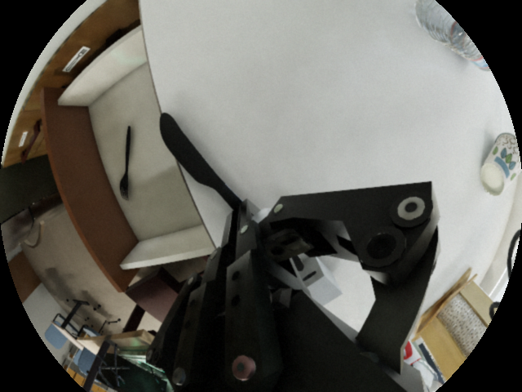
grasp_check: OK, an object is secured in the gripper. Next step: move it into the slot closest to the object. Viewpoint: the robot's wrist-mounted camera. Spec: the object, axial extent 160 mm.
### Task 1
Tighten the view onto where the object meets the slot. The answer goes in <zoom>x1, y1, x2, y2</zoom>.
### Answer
<zoom>270, 240, 370, 340</zoom>
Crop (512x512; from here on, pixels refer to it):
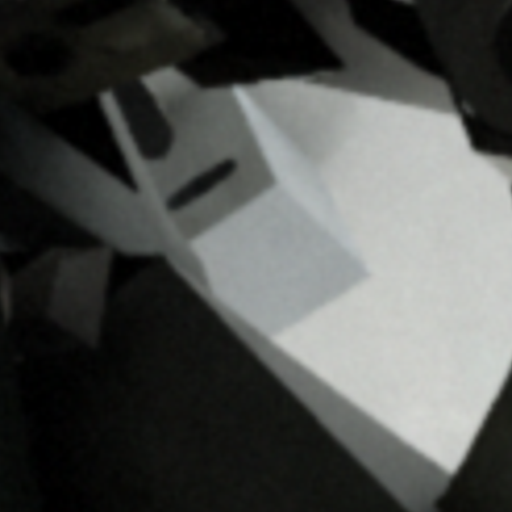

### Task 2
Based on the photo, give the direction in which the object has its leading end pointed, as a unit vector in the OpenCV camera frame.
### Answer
[0.67, 0.72, 0.19]

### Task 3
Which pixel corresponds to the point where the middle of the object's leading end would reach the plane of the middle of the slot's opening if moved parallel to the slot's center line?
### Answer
(207, 191)

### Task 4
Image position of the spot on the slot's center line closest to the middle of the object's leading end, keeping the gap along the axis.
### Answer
(157, 146)

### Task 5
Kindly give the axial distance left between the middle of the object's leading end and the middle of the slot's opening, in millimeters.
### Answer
13.6 mm

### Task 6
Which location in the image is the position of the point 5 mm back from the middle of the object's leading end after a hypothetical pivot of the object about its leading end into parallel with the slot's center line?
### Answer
(146, 136)

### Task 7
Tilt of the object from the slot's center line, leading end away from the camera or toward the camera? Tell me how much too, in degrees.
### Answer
Toward, 5 degrees

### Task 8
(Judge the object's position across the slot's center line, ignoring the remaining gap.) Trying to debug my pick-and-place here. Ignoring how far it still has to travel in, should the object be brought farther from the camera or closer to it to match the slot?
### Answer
Farther

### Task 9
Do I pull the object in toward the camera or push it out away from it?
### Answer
Push it out away from the camera, 2.2 mm.
